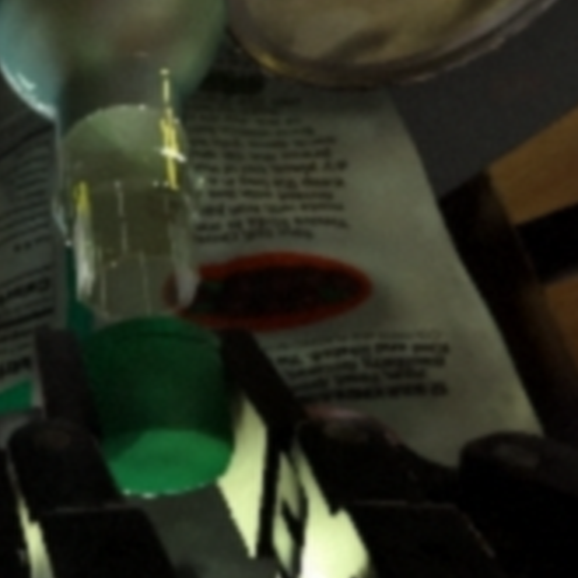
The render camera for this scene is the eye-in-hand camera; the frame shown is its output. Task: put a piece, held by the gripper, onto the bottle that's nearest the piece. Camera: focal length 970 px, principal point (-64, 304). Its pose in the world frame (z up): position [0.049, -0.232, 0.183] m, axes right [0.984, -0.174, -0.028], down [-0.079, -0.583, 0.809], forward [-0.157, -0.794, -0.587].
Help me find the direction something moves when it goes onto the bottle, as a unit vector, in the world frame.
[0.00, 0.00, -1.00]
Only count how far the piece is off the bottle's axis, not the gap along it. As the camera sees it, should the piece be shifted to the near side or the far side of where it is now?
the near side
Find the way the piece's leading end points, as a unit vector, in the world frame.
[-0.01, 0.00, -1.00]
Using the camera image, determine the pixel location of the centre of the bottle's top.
(138, 289)
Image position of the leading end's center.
(146, 357)
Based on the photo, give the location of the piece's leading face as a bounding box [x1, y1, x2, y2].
[73, 315, 221, 394]
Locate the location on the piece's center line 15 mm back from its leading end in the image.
(156, 436)
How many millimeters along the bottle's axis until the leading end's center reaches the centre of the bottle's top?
9 mm
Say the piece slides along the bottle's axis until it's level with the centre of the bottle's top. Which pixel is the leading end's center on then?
(141, 313)
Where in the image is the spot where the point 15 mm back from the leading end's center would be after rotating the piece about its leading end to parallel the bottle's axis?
(155, 436)
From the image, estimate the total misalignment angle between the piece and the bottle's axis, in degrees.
0 degrees
